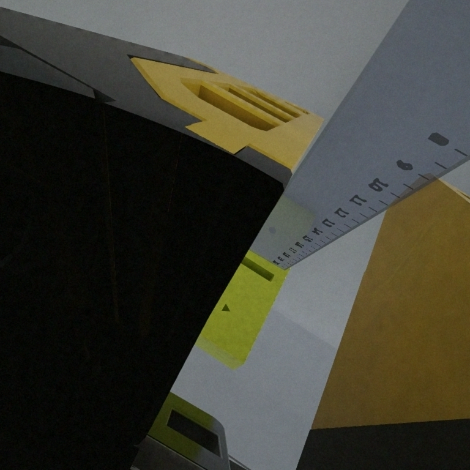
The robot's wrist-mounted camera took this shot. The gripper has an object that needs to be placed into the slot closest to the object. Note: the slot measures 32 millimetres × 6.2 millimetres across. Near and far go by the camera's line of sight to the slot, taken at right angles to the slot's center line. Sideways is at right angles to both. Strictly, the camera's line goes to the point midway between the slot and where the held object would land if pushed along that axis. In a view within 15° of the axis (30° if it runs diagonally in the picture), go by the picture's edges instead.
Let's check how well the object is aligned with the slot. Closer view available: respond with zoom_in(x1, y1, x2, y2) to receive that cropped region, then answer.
zoom_in(160, 110, 370, 320)
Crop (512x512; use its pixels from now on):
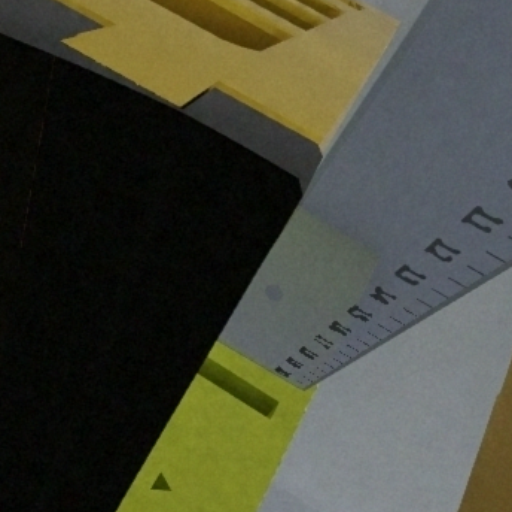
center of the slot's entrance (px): (223, 378)
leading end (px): (257, 360)
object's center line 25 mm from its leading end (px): (284, 335)
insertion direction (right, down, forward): [-0.26, 0.52, 0.81]
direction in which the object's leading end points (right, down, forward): [-0.13, 0.29, 0.95]
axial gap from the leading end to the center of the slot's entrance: 15.6 mm
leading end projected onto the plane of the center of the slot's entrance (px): (236, 387)
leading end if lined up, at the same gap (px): (242, 350)
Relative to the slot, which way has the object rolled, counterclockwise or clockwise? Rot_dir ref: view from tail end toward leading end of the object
counterclockwise
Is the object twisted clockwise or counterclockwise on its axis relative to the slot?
counterclockwise
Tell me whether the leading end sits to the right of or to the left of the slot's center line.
right
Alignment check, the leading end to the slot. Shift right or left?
left
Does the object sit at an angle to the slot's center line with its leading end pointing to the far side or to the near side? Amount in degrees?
16.9 degrees to the far side
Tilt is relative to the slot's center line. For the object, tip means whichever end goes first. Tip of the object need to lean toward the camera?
Yes
